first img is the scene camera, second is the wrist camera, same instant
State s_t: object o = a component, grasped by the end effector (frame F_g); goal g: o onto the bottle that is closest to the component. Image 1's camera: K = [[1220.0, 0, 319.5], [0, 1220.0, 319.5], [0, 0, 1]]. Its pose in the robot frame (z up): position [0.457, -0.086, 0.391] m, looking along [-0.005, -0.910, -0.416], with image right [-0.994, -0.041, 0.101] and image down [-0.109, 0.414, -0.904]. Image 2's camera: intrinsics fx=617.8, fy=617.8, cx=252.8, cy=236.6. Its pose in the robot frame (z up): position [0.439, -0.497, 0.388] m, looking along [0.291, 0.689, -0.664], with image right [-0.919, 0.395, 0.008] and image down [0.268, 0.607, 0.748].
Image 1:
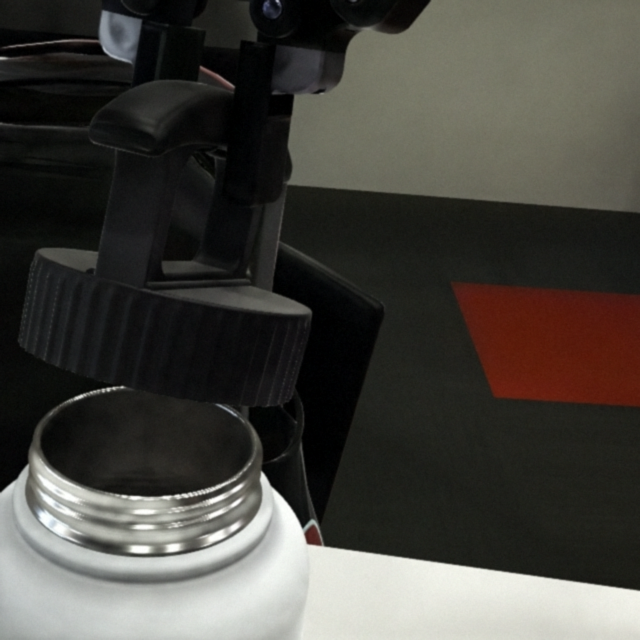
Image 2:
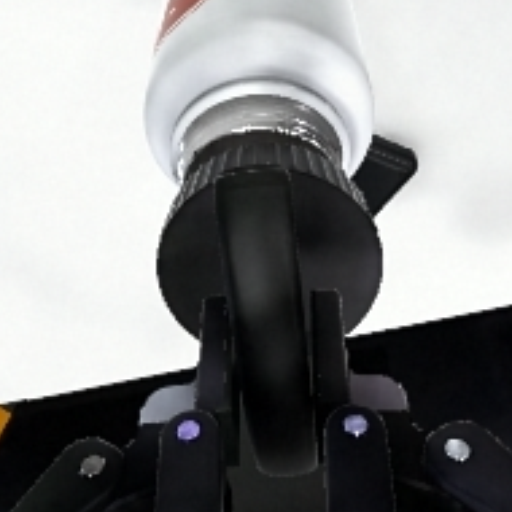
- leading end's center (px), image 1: (157, 367)
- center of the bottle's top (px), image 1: (147, 436)
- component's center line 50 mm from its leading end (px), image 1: (201, 168)
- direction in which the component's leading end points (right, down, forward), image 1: [-0.23, 0.97, 0.11]
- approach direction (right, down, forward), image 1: [-0.10, 0.90, 0.42]
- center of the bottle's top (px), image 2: (260, 191)
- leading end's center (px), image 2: (268, 238)
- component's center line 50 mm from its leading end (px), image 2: (271, 331)
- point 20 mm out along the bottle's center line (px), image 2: (261, 233)
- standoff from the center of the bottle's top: 21.1 mm
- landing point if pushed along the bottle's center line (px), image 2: (267, 194)
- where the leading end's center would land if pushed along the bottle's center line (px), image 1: (153, 441)
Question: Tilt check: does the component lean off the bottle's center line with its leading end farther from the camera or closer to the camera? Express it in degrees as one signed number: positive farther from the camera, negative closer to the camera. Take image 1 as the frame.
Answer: -17.3
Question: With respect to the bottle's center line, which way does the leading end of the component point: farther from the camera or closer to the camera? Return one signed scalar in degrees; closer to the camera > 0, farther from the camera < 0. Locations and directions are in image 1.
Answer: 17.3
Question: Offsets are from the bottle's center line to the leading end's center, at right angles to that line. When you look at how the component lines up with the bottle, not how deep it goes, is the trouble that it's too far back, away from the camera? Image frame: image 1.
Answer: No
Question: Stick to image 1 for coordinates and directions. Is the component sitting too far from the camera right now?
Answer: No
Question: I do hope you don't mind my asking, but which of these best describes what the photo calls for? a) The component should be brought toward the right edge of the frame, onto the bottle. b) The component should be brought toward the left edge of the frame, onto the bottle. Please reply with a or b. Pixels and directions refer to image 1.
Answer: b
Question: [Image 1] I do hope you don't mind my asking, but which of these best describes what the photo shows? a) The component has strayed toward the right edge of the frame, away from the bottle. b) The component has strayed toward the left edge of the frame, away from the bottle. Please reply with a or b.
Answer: a
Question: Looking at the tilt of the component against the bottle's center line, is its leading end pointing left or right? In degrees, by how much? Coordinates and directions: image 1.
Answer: left, 9.4°
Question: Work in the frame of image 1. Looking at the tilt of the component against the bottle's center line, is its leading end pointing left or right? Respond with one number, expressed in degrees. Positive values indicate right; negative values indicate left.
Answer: -9.4
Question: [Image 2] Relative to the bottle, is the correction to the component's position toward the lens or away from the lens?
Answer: Toward the lens
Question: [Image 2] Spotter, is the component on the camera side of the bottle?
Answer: No
